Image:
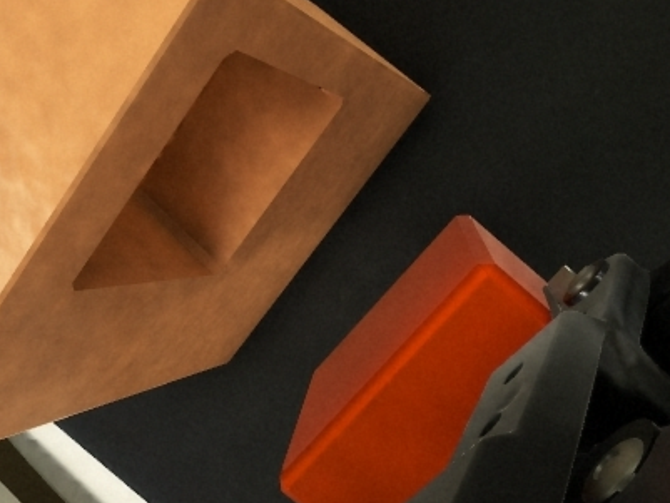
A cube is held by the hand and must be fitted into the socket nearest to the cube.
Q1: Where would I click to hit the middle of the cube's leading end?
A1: [379, 328]
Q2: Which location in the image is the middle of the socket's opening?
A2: [223, 183]
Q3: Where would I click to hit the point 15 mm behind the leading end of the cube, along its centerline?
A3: [440, 380]
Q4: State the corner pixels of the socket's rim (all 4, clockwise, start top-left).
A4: [230, 47], [346, 99], [218, 274], [66, 291]
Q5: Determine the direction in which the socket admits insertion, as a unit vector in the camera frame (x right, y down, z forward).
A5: [-0.72, -0.64, 0.26]
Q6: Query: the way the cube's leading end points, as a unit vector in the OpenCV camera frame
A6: [-0.76, -0.65, -0.07]
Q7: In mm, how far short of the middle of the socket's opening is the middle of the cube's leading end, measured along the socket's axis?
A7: 41.3 mm
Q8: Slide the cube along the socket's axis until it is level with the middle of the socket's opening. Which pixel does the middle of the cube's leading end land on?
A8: [226, 188]
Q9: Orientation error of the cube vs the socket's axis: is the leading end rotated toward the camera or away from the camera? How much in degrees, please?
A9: 19° toward
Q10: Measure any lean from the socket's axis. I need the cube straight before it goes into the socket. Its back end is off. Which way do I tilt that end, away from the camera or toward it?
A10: Toward the camera.
